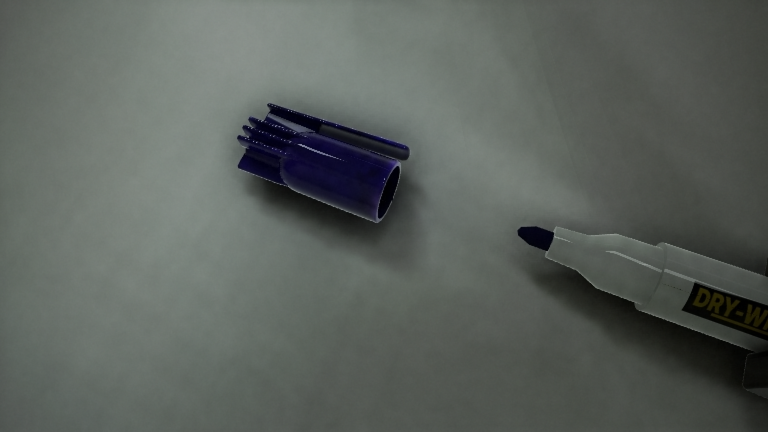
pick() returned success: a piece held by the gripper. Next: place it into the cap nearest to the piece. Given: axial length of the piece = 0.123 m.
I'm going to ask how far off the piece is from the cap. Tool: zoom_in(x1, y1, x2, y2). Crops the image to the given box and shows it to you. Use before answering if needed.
zoom_in(340, 50, 660, 370)
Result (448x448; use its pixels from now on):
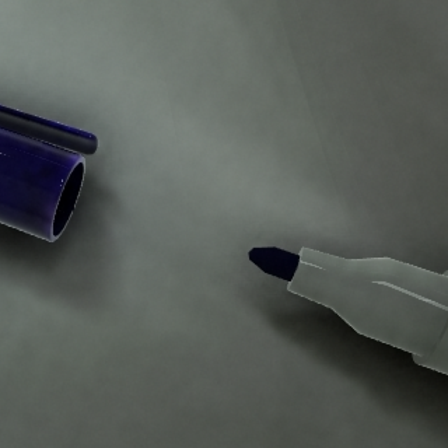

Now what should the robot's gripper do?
It's lined up and straight, so push it straight in.

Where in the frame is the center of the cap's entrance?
(68, 199)

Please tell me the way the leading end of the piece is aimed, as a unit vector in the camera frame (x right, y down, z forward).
[-0.92, -0.33, 0.22]

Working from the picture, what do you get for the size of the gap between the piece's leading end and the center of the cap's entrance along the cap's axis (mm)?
30.6 mm

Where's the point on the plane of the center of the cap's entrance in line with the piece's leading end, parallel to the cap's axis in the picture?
(71, 188)

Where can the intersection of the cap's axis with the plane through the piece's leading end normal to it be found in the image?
(243, 263)
